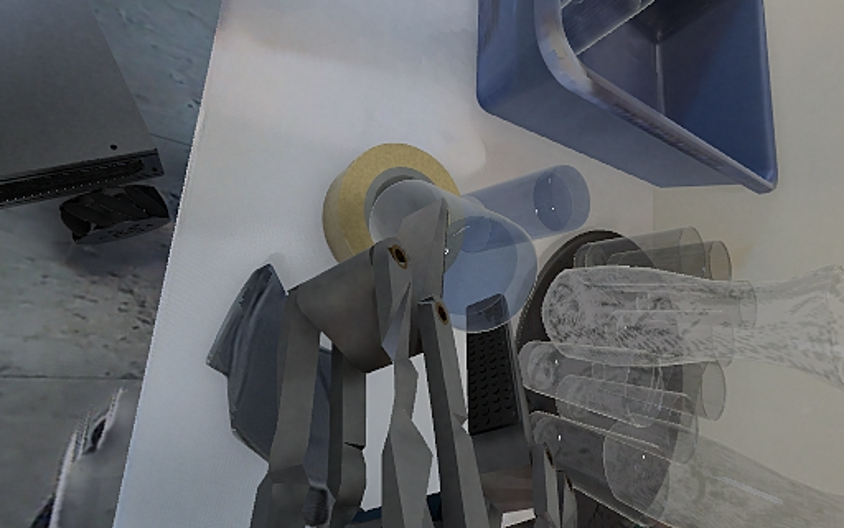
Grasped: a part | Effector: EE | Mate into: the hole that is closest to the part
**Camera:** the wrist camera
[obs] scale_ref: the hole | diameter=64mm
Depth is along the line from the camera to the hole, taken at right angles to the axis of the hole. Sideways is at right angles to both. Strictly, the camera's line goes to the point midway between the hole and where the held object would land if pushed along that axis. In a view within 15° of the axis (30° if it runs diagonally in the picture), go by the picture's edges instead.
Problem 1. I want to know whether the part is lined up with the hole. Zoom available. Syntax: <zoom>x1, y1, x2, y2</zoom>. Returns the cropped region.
<zoom>220, 30, 580, 390</zoom>
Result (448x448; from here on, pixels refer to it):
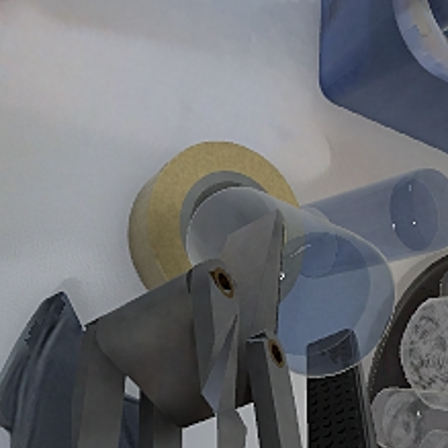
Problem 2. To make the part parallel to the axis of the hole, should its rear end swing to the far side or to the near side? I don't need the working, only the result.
Far side
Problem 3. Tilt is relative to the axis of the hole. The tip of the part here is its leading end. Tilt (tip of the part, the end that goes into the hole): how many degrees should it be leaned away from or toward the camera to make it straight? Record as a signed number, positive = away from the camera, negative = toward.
-21°
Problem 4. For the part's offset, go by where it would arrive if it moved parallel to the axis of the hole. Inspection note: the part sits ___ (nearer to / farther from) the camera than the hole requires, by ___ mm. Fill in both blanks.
Nearer to, 14.5 mm
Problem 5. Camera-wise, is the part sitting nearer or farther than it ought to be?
nearer
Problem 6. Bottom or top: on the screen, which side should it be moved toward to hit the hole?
top
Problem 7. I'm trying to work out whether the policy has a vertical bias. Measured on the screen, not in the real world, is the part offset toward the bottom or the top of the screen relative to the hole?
Bottom
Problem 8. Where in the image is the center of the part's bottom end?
(238, 240)
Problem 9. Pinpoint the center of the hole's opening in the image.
(235, 230)
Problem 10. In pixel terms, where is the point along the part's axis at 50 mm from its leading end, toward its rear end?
(265, 261)
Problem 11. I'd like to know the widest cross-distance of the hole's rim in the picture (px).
99 px
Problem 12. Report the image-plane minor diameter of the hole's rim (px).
83 px
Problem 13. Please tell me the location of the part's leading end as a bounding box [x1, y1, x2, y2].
[186, 186, 287, 290]
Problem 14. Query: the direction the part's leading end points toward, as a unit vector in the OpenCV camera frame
[-0.29, -0.31, 0.91]
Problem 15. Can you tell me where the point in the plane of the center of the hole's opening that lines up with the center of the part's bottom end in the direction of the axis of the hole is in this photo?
(221, 246)
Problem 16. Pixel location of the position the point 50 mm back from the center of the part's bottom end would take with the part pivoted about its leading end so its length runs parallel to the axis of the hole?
(289, 223)
